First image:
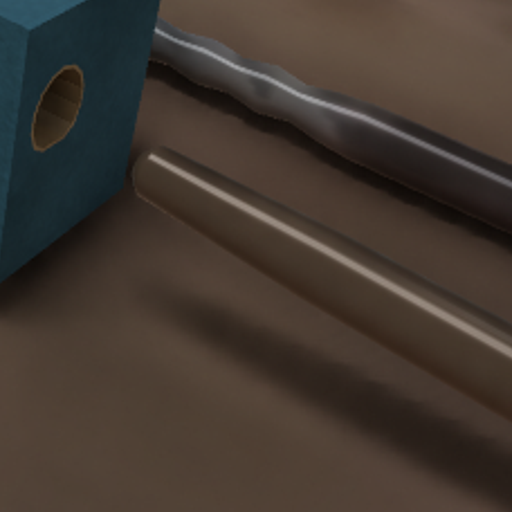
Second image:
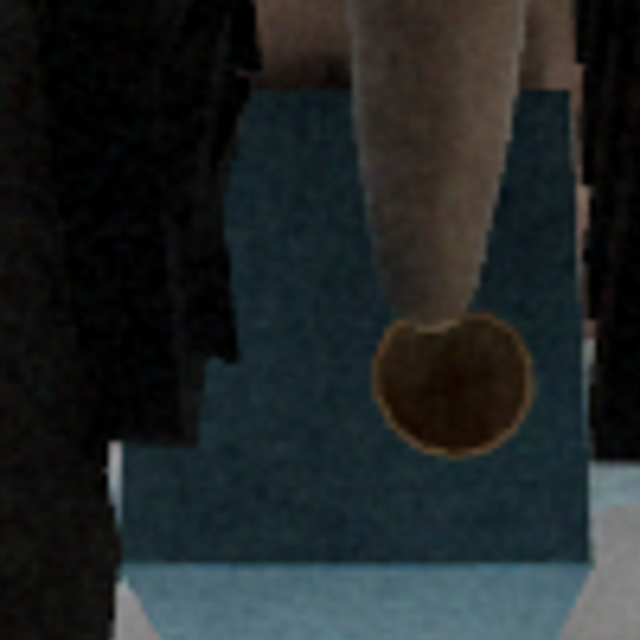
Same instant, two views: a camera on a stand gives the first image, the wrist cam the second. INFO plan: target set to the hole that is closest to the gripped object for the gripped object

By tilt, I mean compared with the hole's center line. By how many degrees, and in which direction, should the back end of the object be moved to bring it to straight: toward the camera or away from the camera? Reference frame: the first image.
3°, toward the camera
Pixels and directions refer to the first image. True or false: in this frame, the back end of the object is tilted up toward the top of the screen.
False
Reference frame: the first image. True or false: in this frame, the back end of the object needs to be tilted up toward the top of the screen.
True
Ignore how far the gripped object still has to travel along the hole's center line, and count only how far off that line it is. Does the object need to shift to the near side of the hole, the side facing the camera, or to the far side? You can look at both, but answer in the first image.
near
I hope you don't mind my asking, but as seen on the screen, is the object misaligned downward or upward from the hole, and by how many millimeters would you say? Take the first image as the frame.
Downward, 1.6 mm
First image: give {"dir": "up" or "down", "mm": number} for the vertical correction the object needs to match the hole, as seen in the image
{"dir": "up", "mm": 1.6}
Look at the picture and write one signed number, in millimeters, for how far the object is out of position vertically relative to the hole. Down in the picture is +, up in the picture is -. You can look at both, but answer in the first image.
+1.6 mm
